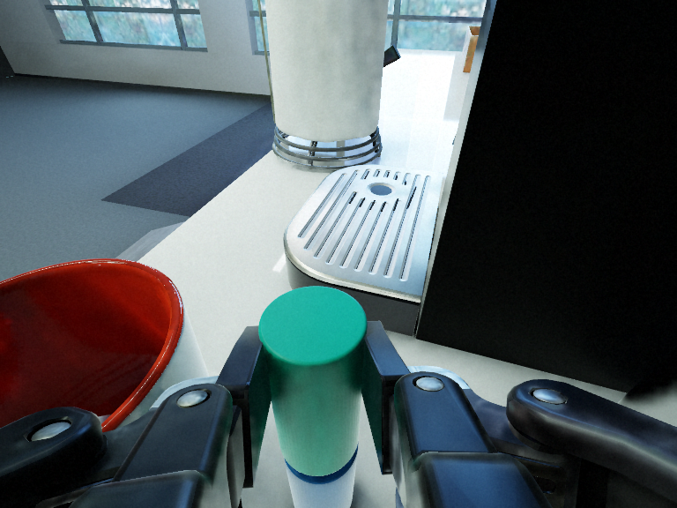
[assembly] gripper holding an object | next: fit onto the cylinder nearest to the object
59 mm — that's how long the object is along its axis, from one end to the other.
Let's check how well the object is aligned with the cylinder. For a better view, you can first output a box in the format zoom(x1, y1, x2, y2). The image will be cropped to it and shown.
zoom(210, 248, 470, 508)
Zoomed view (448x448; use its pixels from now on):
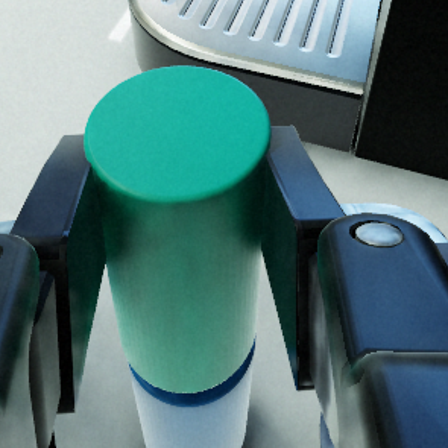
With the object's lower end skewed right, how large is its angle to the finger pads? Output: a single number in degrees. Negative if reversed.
1
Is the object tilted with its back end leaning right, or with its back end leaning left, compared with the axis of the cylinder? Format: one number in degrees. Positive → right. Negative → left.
0
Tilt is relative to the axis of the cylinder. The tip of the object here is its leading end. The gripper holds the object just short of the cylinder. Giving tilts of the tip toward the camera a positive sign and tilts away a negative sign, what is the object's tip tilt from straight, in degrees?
+4°
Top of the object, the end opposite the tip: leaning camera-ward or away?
Away
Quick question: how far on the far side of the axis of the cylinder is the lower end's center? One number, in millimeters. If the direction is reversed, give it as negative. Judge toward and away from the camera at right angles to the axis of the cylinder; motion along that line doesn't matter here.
-1
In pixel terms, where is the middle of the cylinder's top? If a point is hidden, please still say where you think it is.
(190, 329)
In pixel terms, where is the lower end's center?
(188, 319)
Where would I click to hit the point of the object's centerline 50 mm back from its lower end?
(180, 161)
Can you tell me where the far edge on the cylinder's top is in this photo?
(186, 265)
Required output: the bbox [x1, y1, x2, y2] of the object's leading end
[119, 257, 256, 394]
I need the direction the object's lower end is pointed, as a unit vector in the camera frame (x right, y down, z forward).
[-0.01, 0.82, 0.57]
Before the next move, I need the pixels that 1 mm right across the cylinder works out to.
4.5
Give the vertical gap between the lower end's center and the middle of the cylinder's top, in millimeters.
7 mm
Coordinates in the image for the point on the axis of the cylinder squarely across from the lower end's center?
(189, 315)
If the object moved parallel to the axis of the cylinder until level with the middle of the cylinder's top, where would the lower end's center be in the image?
(189, 333)
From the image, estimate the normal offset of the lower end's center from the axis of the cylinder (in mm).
1 mm
